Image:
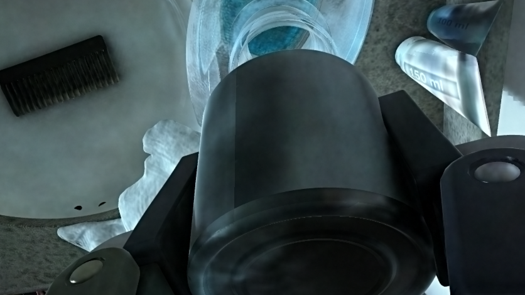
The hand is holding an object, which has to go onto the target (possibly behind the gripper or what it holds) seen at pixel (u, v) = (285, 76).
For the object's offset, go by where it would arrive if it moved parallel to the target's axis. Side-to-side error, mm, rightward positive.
-0.7 mm

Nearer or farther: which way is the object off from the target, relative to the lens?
Farther

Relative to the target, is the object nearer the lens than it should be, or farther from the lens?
Farther

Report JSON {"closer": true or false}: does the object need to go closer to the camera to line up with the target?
{"closer": true}

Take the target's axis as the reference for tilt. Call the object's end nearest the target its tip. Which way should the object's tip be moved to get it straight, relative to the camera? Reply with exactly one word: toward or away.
away
